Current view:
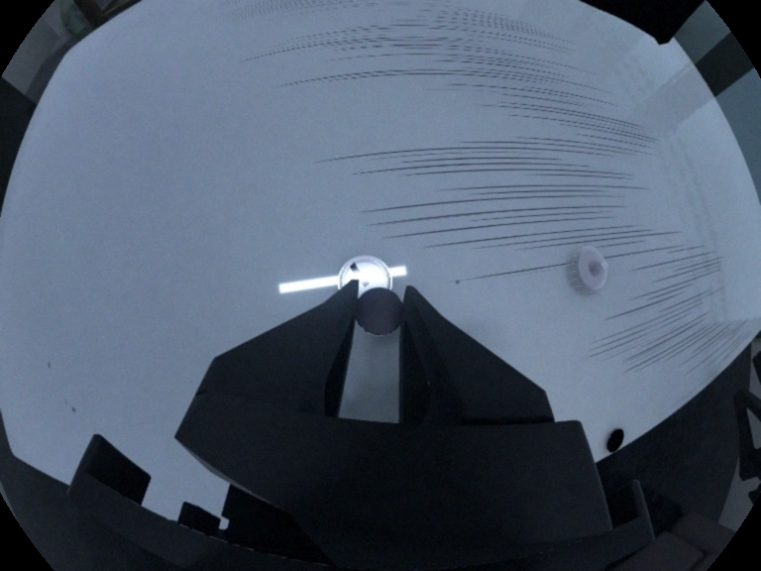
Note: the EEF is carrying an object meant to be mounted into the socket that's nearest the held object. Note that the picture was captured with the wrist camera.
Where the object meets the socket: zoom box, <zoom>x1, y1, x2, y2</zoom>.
<zoom>300, 160, 510, 370</zoom>
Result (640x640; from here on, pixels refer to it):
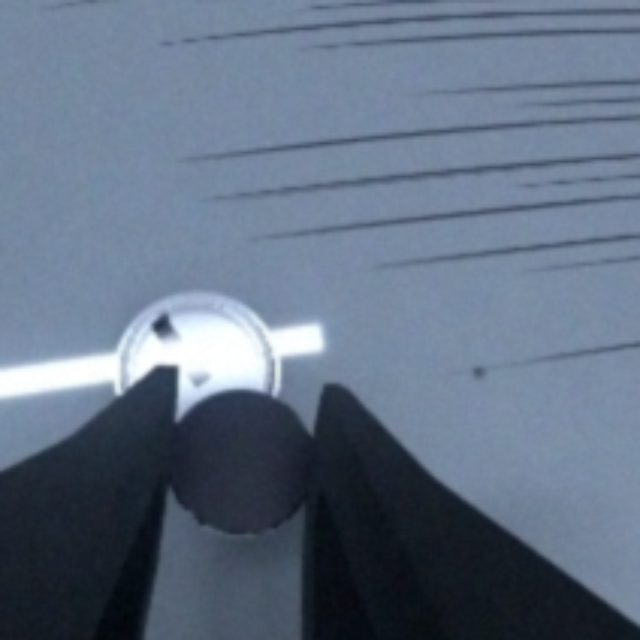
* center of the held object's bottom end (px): [240, 464]
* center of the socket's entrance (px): [196, 367]
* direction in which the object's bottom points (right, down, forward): [-0.06, 0.29, 0.96]
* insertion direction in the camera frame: [-0.03, 0.12, 0.99]
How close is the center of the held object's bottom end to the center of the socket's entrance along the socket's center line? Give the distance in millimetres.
Can't tell exactly from nearly end-on: roughly 18 to 35 mm. A side view would settle it.
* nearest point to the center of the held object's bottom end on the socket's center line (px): [192, 337]
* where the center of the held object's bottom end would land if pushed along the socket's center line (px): [234, 471]
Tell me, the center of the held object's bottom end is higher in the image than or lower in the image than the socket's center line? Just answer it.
lower
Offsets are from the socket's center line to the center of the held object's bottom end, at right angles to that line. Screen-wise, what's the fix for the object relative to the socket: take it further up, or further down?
Take it further up on the screen.
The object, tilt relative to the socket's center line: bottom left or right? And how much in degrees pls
Hard to tell from this view: somewhere between 25° left and 13° right. A closer look or another angle would help.
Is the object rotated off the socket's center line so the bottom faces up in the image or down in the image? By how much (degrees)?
Hard to tell from this view: somewhere between 3° up and 36° down. A closer look or another angle would help.
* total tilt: 10°
